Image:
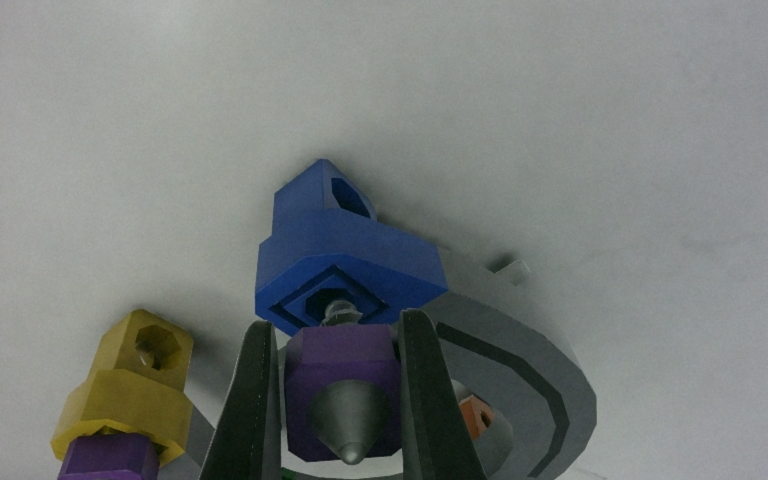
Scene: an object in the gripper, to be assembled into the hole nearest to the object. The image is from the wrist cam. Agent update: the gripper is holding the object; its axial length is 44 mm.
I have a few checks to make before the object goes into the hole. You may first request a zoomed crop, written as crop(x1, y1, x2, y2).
crop(230, 220, 480, 470)
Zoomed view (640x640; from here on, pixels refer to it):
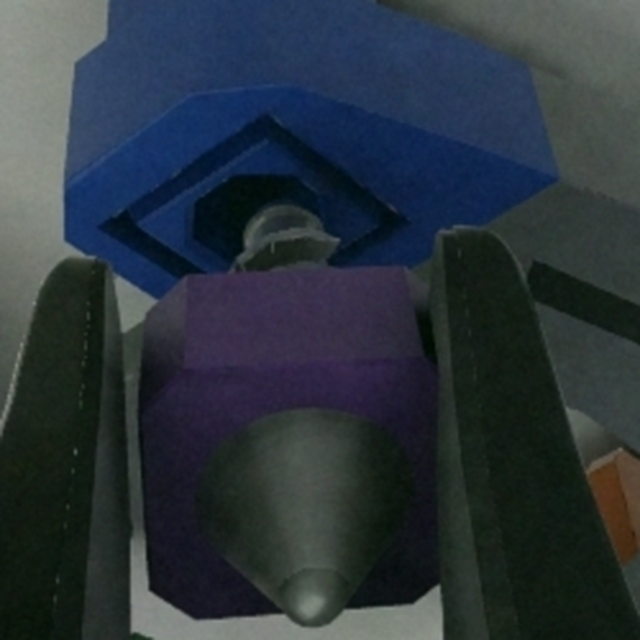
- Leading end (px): (282, 223)
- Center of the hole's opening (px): (259, 226)
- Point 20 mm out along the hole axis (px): (269, 416)
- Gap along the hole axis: 1.9 mm
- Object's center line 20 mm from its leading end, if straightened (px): (295, 417)
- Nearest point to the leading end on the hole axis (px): (260, 242)
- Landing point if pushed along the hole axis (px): (281, 207)
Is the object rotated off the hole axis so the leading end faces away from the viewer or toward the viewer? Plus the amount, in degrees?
17 degrees away
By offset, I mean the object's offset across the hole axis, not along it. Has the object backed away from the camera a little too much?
No
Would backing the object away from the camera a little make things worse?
No
